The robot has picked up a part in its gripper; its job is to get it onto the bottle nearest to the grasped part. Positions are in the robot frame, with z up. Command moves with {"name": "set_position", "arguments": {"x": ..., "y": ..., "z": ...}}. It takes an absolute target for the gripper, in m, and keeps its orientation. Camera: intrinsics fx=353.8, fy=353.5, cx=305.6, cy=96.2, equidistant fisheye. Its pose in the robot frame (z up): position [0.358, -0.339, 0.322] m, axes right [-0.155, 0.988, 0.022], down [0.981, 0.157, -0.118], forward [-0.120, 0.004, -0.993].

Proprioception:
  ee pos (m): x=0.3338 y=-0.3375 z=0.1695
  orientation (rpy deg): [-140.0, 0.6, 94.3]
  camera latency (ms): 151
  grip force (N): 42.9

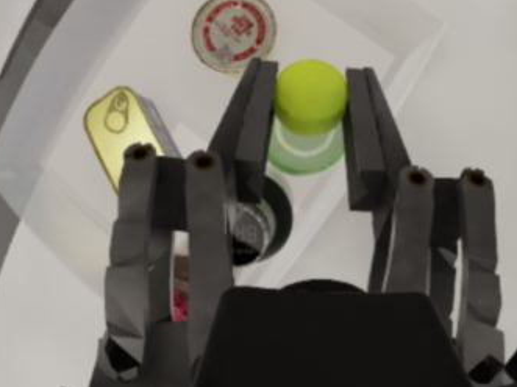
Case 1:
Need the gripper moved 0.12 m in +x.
{"name": "set_position", "arguments": {"x": 0.4538, "y": -0.3375, "z": 0.1695}}
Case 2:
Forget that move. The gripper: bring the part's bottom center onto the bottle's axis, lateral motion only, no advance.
{"name": "set_position", "arguments": {"x": 0.3421, "y": -0.3373, "z": 0.1695}}
